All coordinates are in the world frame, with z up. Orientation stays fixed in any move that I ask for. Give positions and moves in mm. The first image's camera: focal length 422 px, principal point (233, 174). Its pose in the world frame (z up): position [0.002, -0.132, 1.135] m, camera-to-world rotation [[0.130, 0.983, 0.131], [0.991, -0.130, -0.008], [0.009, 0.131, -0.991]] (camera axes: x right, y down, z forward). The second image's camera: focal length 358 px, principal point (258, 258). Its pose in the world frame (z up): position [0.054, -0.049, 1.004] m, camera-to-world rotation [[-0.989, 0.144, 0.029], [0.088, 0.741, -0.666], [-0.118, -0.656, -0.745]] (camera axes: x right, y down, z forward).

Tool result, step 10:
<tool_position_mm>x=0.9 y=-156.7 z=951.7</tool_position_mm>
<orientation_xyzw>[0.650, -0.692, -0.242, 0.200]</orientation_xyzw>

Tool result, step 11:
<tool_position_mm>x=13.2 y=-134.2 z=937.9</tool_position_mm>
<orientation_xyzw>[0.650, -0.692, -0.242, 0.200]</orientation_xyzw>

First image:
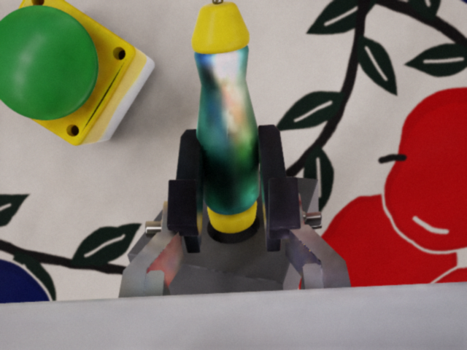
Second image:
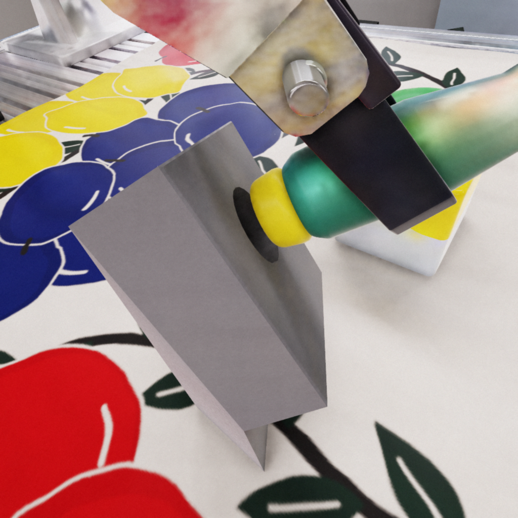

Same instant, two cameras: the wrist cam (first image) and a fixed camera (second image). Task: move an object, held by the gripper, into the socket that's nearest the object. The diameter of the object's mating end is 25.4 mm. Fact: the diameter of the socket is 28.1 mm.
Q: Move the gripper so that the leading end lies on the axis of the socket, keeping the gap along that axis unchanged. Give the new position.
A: x=12.4 y=-134.5 z=936.3

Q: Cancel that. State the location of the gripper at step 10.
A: x=0.9 y=-156.7 z=951.7
